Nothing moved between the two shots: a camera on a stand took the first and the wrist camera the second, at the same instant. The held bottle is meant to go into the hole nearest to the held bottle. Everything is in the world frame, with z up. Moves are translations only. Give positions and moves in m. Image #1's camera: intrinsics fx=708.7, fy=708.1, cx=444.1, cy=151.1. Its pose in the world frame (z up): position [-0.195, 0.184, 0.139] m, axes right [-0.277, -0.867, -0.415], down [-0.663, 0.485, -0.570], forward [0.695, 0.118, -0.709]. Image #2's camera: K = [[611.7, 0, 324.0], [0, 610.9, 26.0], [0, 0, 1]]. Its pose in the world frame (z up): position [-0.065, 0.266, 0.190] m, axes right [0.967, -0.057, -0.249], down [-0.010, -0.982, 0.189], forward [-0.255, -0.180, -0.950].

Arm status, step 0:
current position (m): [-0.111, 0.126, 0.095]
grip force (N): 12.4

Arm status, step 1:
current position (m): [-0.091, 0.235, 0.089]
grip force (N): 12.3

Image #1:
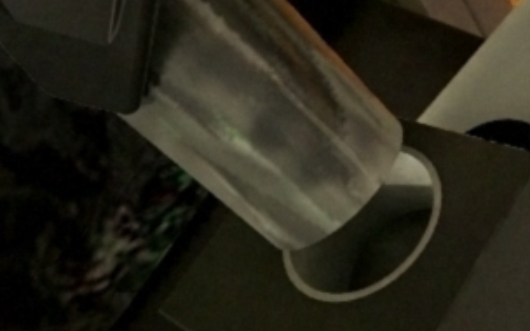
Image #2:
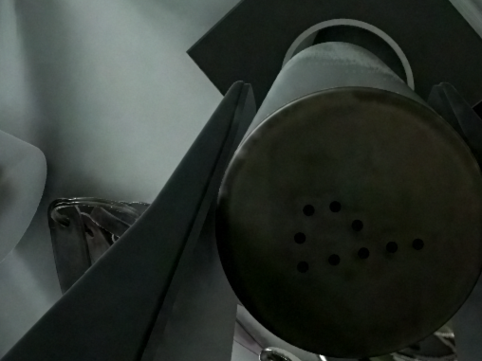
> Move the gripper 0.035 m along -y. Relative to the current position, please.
[0.000, -0.035, 0.000]

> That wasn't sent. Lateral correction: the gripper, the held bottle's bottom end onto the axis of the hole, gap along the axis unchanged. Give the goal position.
[-0.091, 0.237, 0.089]

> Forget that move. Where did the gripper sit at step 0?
[-0.111, 0.126, 0.095]
